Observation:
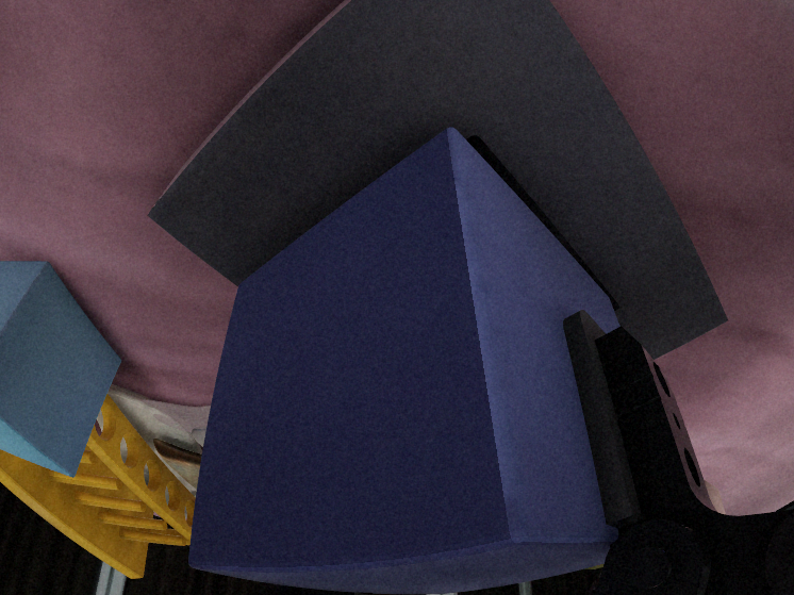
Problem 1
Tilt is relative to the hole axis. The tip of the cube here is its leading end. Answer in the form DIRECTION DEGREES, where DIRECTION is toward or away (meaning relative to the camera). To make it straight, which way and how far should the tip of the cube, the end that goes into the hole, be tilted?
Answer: away 3

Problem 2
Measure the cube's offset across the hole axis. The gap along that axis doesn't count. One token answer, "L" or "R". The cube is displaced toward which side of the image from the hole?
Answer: L

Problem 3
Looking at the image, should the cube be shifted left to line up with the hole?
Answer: No

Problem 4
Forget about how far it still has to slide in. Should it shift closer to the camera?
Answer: No

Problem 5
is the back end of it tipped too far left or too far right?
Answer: right

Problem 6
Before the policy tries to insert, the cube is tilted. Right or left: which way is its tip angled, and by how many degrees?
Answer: Left, 4 degrees
